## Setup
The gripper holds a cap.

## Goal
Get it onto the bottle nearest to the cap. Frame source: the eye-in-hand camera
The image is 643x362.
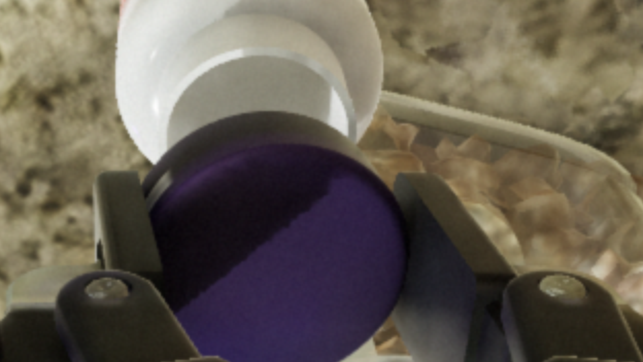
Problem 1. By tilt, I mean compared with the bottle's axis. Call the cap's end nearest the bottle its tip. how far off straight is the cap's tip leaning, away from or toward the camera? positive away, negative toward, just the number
+3°
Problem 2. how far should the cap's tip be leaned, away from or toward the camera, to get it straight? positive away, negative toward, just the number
-3°
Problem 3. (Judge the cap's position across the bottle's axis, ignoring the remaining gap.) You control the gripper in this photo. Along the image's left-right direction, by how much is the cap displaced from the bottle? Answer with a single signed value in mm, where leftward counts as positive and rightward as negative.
+2.1 mm
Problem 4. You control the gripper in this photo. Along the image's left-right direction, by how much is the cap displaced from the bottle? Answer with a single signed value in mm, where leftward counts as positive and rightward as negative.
+2.1 mm
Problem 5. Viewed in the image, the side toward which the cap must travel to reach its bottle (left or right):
Right
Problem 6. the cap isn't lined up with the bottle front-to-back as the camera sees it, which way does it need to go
forward, toward the camera
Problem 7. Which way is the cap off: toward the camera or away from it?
Away from the camera, 2.8 mm.
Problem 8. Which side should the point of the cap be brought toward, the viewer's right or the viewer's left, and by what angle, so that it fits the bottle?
The viewer's right, 8°
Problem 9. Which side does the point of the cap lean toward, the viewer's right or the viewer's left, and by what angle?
The viewer's left, 8°
